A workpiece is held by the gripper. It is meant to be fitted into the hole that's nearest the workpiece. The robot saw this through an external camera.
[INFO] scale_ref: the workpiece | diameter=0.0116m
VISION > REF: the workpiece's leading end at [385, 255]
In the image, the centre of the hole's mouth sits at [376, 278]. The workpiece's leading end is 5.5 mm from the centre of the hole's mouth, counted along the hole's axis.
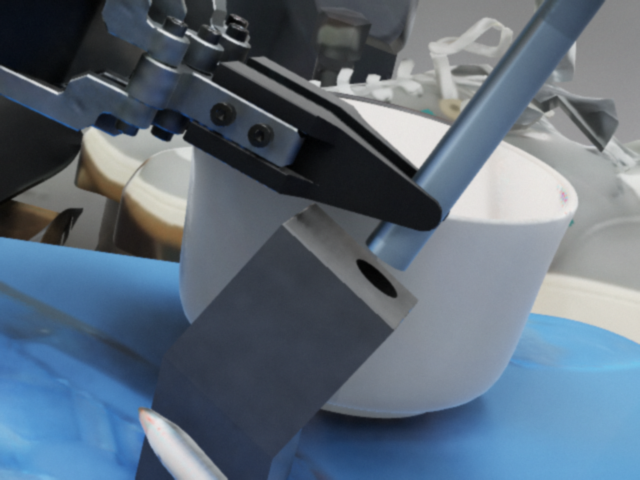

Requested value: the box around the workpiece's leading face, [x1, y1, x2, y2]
[365, 240, 405, 271]

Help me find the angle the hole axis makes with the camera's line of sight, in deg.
75

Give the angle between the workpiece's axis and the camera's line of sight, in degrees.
76

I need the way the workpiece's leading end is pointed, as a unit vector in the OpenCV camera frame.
[-0.57, 0.78, 0.25]

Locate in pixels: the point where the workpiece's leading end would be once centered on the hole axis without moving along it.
[392, 261]

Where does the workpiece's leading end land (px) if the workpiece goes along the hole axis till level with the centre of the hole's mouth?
[370, 272]
